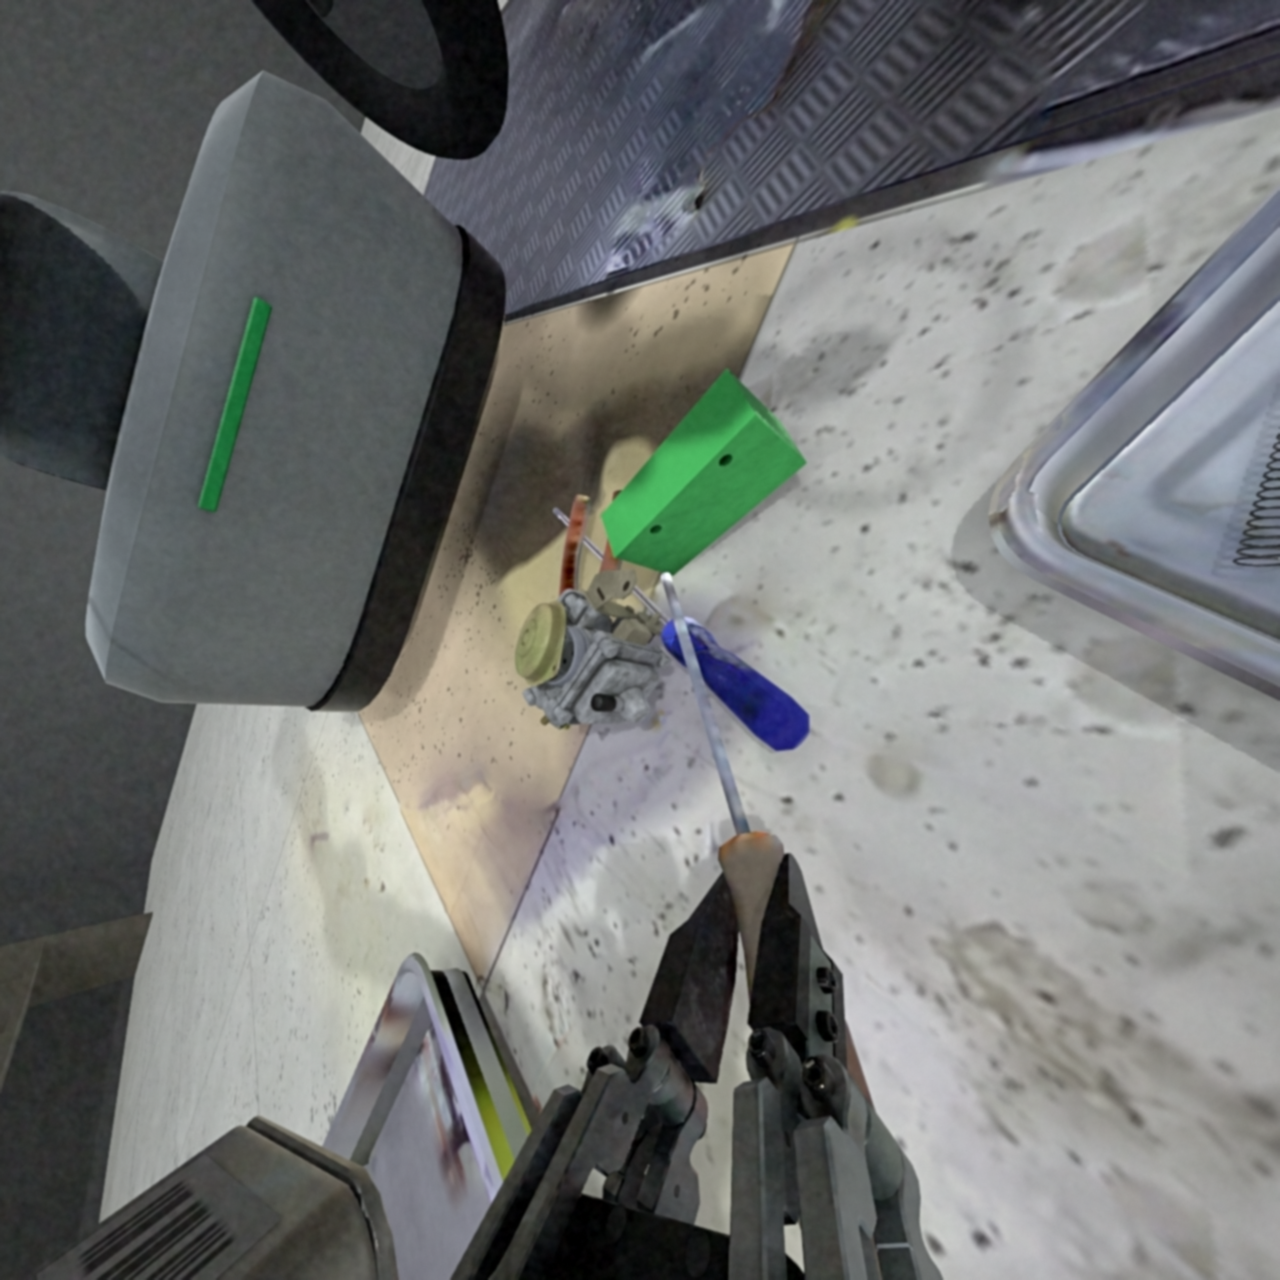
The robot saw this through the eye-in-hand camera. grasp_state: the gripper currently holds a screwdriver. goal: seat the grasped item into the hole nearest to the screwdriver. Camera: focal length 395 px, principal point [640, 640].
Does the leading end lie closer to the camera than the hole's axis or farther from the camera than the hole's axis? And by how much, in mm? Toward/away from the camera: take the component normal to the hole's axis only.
farther, 8.0 mm

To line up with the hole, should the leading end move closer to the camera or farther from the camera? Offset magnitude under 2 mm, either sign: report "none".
closer

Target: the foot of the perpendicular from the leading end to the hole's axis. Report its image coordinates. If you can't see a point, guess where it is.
[669, 565]

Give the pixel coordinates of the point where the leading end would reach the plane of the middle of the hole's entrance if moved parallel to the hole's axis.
[652, 540]

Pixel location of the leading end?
[665, 575]

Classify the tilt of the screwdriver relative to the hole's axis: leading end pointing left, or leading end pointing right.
right

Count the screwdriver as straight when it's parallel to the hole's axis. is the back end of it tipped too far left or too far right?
left

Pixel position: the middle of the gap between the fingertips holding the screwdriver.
[762, 863]

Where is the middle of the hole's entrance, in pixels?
[655, 529]

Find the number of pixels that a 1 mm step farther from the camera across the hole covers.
1.1

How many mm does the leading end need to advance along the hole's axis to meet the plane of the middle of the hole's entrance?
25.9 mm

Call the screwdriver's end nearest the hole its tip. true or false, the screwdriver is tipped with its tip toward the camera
false

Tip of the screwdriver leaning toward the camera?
No

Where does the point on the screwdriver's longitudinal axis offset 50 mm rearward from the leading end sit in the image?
[685, 649]
